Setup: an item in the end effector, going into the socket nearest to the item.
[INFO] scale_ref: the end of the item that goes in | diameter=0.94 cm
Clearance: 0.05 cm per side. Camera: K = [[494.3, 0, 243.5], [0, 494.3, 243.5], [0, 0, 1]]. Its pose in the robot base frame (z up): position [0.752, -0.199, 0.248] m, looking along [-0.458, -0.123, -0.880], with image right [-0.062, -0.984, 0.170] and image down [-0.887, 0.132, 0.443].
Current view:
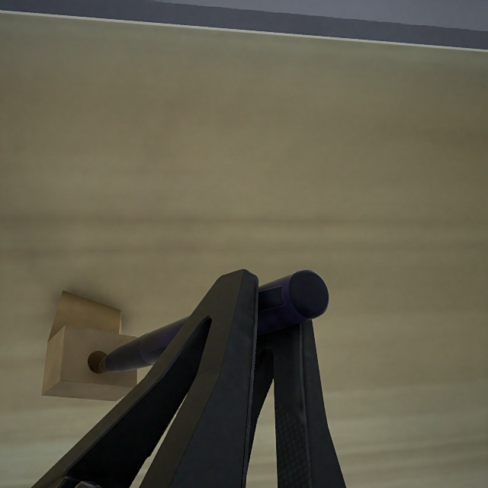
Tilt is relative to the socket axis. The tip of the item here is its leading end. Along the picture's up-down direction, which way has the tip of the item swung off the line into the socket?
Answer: Upward
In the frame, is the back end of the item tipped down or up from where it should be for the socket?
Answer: down
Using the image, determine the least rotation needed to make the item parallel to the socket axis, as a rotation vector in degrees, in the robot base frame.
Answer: [6, 8, 2]
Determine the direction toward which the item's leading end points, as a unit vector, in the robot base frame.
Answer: [-0.58, 0.55, -0.60]
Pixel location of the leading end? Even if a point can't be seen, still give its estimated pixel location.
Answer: (103, 365)
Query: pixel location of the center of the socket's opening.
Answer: (98, 362)
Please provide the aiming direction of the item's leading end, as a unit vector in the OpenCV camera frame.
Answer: [-0.60, 0.32, 0.73]
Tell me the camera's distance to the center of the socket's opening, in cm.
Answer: 23.5 cm
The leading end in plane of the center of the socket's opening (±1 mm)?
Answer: yes
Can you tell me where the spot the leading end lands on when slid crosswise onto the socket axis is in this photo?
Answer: (99, 361)
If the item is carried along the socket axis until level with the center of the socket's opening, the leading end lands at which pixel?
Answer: (102, 366)
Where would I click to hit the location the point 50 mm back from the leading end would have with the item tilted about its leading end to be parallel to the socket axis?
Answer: (158, 324)
